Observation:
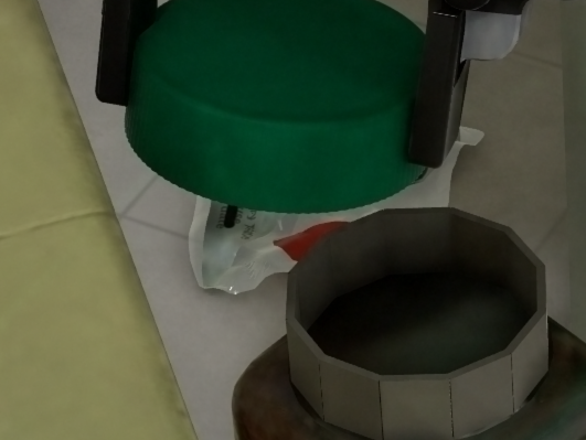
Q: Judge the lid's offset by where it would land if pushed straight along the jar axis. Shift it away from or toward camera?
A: Away

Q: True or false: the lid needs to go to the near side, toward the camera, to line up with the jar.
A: False

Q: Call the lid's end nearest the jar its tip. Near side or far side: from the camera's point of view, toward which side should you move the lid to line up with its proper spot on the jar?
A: Far side

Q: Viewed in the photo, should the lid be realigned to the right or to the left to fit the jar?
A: Right

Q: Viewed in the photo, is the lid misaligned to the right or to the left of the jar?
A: Left

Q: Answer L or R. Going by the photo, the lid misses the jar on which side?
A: L

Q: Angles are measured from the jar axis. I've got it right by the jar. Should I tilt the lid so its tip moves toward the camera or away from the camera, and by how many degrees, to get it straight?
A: Tip away from the camera, 10°

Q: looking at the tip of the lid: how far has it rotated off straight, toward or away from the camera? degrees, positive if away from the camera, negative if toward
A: -10°

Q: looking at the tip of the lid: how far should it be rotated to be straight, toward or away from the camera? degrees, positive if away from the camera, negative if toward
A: +10°

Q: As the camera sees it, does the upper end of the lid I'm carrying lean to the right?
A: Yes
